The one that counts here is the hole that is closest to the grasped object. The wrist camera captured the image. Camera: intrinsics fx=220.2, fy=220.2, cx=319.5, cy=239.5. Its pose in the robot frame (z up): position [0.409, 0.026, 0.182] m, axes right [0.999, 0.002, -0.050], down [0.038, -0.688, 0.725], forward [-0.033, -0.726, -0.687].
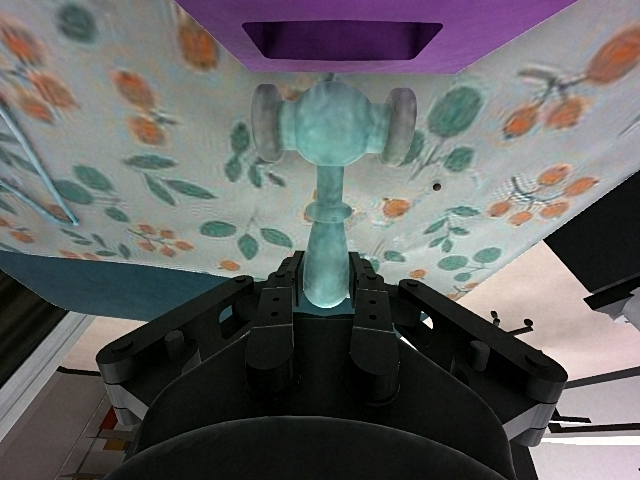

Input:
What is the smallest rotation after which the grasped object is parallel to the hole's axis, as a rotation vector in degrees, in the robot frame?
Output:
[-1, 0, 0]
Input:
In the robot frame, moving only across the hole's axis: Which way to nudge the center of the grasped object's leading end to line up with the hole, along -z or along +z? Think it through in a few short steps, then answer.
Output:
Move right ≈ 1.7 mm, along [1.00, 0.00, 0.01]
Move farther from the camera ≈ -4.0 mm, along [0.01, -0.40, -0.92]
z: 1.7 × 0.01 + -4.0 × -0.92 = 3.7 mm
=> +z
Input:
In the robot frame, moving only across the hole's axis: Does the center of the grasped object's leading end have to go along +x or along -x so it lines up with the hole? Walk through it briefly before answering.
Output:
Move right ≈ 1.7 mm, along [1.00, 0.00, 0.01]
Move farther from the camera ≈ -4.0 mm, along [0.01, -0.40, -0.92]
x: 1.7 × 1.0 + -4.0 × 0.01 = 1.7 mm
=> +x
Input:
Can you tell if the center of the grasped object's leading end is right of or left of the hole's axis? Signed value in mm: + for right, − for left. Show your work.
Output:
Leading end at (334, 82), hole at (339, 44)
Gap along the axis ≈ 12.4 mm
Pushed straight in, it lands at (335, 48)
Its miss has a component of 4.0 px left
Scale that way ≈ 2.33 px/mm
Offset = 4.0 / 2.33 = 1.7 mm
=> -1.7
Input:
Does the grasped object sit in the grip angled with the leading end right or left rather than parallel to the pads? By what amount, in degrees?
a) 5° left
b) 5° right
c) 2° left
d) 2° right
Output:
d
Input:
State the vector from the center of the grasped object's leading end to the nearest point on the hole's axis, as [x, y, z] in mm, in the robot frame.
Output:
[1.7, 1.6, 3.6]
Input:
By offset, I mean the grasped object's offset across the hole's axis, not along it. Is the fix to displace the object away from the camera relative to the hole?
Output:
No
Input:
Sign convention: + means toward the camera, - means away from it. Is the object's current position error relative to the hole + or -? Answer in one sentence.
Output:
The error is -.
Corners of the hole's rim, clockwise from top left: (236, 19), (449, 20), (411, 61), (266, 60)
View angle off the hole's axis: 71°
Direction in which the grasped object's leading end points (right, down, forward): [0.03, -0.91, -0.40]
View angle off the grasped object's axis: 78°
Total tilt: 1°
